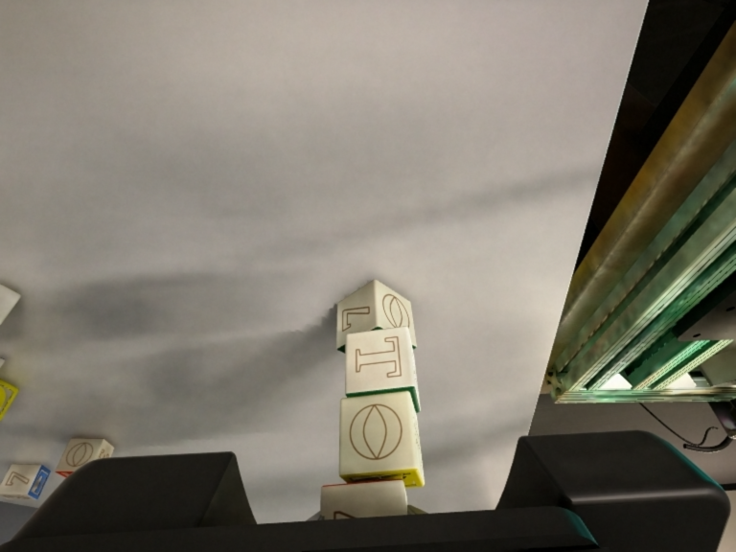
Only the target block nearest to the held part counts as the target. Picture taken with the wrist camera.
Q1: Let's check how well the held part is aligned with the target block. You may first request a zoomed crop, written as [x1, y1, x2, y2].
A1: [230, 332, 450, 552]
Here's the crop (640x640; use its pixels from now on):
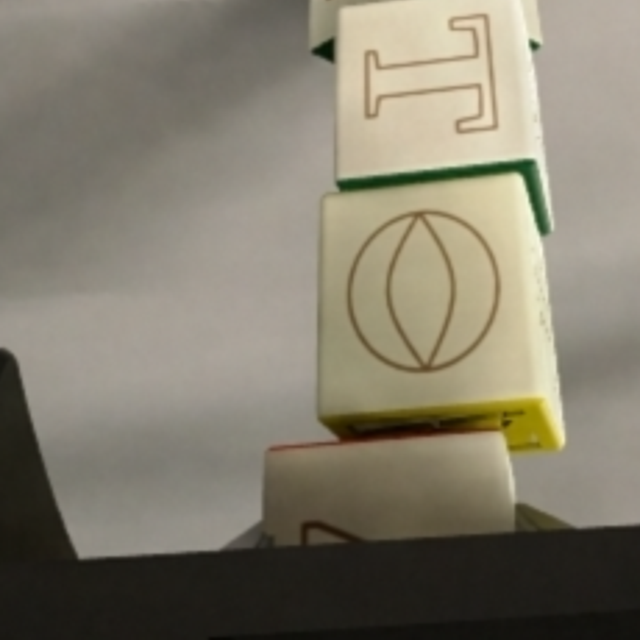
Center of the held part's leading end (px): (396, 458)
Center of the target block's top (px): (447, 437)
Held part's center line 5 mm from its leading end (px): (398, 502)
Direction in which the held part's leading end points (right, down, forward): [-0.06, -0.76, 0.65]
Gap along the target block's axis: 2.2 mm
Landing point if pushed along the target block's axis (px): (395, 440)
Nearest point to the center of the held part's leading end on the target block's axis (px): (449, 456)

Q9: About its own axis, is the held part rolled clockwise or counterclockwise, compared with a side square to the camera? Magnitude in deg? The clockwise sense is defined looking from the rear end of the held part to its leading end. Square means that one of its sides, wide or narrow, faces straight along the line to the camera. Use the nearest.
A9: 6° counterclockwise

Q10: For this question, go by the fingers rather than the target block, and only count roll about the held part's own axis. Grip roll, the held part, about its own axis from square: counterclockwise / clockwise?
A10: Counterclockwise

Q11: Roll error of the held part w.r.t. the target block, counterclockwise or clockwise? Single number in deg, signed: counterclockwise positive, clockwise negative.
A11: -5

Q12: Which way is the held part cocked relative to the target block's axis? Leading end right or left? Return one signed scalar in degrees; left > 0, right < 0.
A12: 1
